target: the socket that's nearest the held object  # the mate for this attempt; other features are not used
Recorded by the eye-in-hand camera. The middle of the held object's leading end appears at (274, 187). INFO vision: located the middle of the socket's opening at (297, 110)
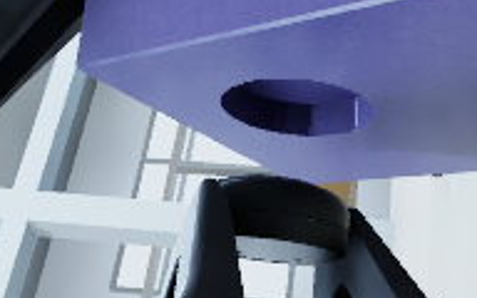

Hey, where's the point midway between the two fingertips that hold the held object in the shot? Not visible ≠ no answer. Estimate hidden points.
(271, 210)

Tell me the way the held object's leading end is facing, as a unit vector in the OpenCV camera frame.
[0.12, -0.98, 0.18]

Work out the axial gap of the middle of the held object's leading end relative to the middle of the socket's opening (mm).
17.2

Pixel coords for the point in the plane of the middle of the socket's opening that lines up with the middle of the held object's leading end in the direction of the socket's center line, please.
(283, 103)
